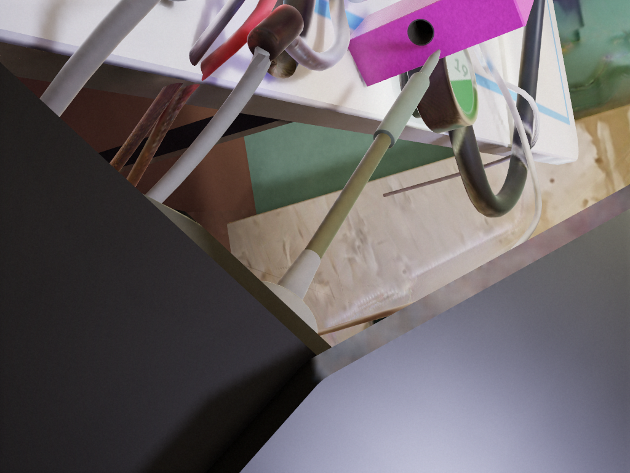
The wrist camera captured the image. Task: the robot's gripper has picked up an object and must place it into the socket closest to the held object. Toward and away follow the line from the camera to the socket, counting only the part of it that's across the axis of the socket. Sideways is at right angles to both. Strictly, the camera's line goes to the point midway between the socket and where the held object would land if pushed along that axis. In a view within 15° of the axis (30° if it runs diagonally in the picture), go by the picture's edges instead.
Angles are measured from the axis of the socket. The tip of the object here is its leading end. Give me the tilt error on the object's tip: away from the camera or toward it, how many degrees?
Toward the camera, 3°

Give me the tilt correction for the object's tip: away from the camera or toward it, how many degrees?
Away from the camera, 3°

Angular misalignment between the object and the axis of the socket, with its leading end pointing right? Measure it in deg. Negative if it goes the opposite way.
+1
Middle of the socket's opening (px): (420, 32)
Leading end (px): (438, 50)
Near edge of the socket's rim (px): (426, 21)
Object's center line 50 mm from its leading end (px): (401, 111)
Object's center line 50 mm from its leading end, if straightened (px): (407, 106)
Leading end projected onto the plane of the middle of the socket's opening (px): (442, 44)
